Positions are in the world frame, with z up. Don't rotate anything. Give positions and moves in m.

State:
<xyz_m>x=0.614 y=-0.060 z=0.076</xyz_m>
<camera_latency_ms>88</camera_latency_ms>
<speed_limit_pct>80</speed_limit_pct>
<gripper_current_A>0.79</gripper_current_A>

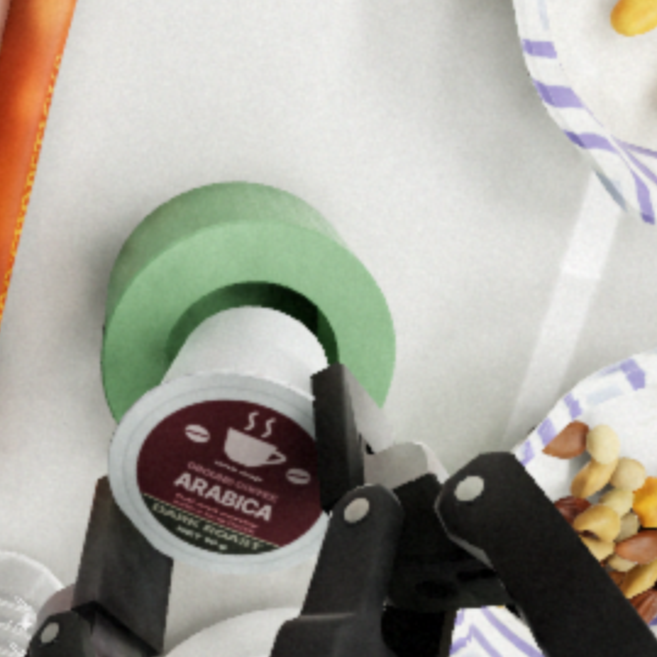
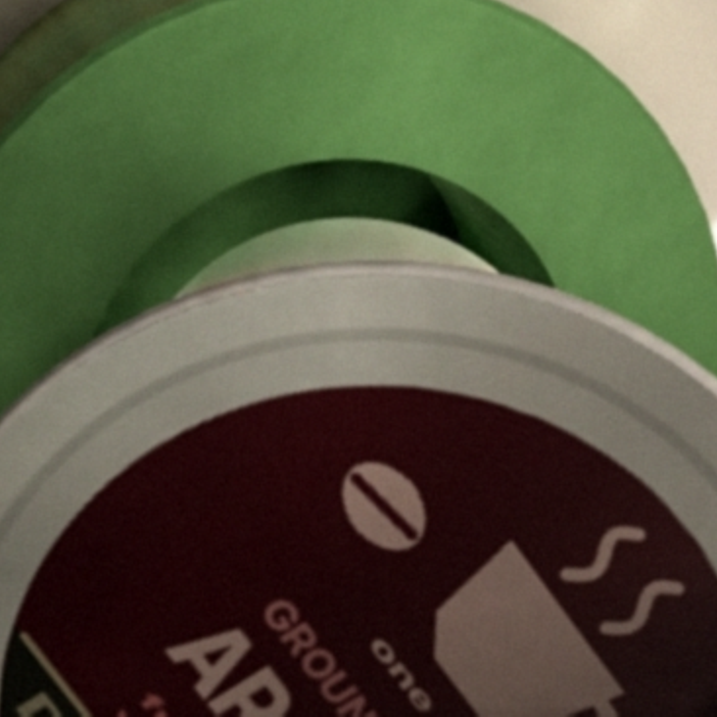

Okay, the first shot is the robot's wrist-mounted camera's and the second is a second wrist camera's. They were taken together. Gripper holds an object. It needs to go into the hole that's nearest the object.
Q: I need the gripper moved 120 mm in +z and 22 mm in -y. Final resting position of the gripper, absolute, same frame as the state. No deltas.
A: x=0.614 y=-0.082 z=0.196
